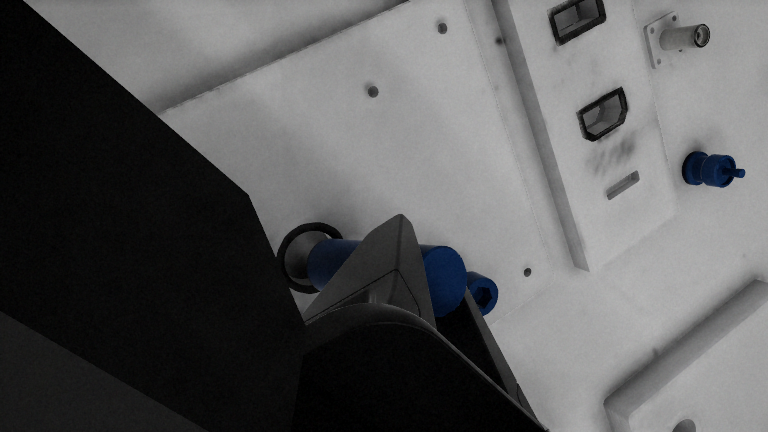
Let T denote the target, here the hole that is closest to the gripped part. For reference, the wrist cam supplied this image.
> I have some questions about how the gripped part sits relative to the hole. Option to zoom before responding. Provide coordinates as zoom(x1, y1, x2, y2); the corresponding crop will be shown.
zoom(240, 150, 450, 360)
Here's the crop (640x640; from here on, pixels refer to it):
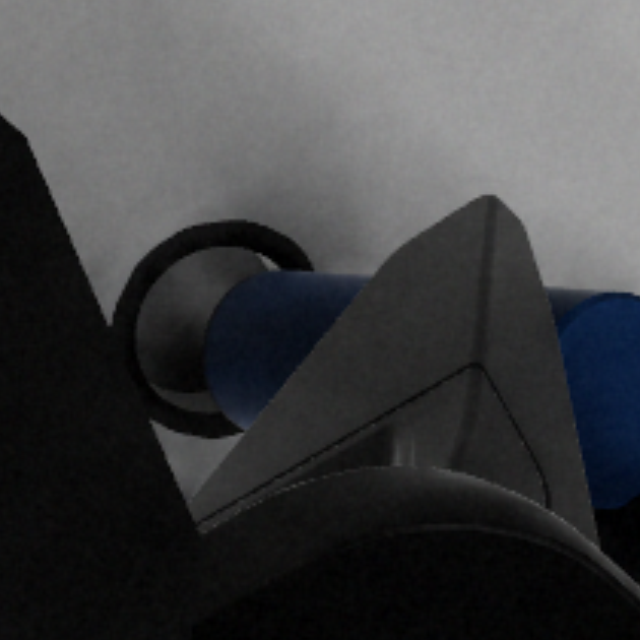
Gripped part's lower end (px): (272, 351)
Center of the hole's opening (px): (220, 331)
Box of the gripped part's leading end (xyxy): [199, 269, 342, 434]
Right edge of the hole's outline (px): (303, 322)
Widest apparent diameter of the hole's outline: 175 px
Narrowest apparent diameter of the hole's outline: 159 px
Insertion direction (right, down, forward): [-0.41, -0.18, 0.89]
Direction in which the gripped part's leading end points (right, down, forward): [-0.59, 0.00, 0.81]
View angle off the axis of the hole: 22.8°
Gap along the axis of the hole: 5 mm
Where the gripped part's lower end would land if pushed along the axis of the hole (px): (256, 339)
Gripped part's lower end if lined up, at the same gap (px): (236, 344)

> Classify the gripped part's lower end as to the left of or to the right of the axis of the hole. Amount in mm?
Right, 4 mm

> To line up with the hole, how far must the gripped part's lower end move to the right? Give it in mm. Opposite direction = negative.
-4

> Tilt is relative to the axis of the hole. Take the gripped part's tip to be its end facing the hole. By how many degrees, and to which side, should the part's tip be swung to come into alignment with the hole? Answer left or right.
12.0 degrees, right

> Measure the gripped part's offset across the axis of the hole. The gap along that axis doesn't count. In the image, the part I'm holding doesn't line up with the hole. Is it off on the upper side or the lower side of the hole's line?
lower

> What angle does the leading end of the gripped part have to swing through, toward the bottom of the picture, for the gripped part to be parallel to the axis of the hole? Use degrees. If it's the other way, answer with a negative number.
-9.0
